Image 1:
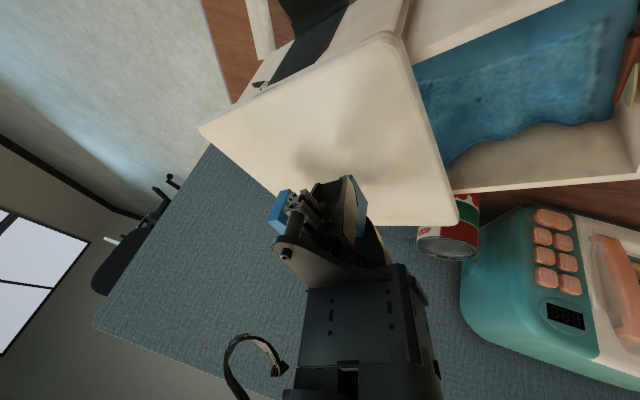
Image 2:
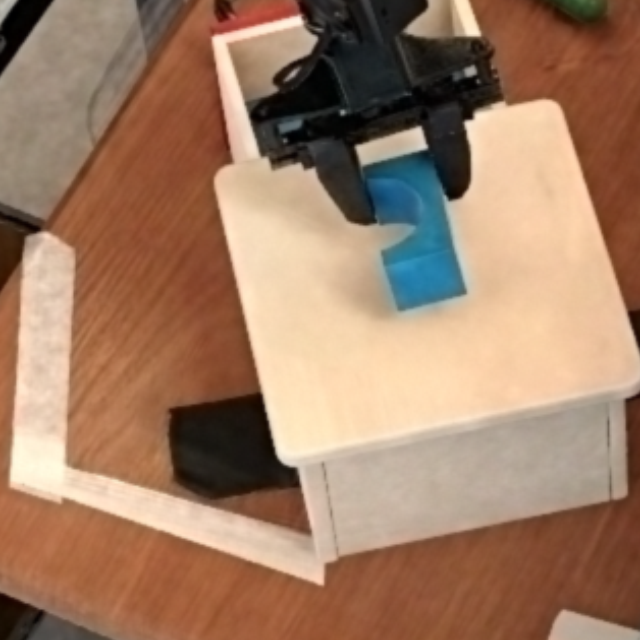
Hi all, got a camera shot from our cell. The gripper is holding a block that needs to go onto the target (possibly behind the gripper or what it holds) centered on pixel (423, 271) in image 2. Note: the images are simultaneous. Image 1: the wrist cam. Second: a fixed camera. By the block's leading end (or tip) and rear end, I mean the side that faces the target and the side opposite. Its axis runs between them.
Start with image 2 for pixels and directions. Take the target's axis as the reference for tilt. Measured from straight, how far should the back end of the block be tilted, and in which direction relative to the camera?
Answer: 8.5°, toward the camera
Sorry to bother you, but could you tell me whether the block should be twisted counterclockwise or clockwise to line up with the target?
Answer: Counterclockwise
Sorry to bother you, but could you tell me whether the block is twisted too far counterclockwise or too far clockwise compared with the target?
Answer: Clockwise
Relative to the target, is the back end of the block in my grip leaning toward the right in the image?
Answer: No
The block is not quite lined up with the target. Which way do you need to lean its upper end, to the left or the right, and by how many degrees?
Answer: To the right, 7.6°
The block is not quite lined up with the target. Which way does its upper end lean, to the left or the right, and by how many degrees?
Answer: To the left, 7.6°
